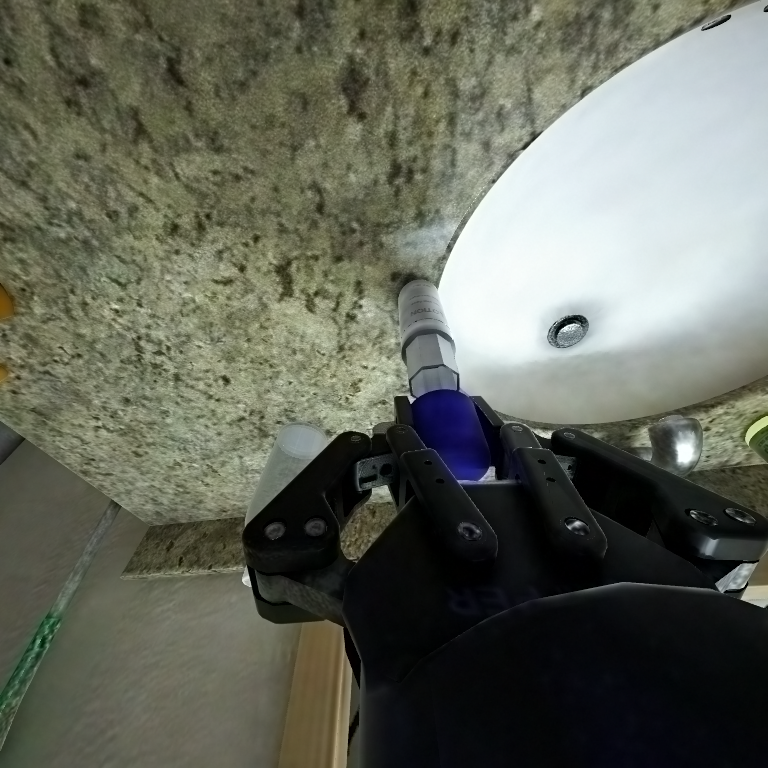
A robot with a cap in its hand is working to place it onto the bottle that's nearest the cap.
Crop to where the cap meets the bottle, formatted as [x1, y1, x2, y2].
[370, 340, 560, 530]
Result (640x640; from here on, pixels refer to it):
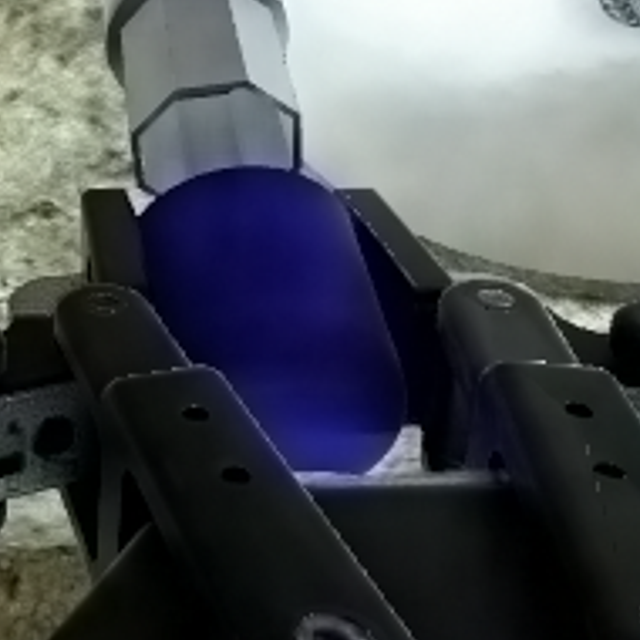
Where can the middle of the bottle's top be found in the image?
(216, 153)
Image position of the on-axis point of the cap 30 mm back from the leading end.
(272, 411)
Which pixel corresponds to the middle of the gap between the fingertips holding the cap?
(222, 241)
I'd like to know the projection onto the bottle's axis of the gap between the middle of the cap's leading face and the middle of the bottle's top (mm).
20 mm
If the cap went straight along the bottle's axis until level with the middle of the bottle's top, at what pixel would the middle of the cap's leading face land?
(221, 173)
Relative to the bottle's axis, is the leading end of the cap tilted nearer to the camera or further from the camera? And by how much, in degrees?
further, 0.7°
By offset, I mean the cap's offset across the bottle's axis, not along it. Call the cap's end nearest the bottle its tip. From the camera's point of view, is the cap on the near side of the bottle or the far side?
The far side.
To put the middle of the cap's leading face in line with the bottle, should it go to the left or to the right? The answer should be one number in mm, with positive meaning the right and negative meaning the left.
0
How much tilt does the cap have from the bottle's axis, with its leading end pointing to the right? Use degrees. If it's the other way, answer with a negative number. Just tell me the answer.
-1.2
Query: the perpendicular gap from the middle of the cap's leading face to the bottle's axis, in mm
5 mm
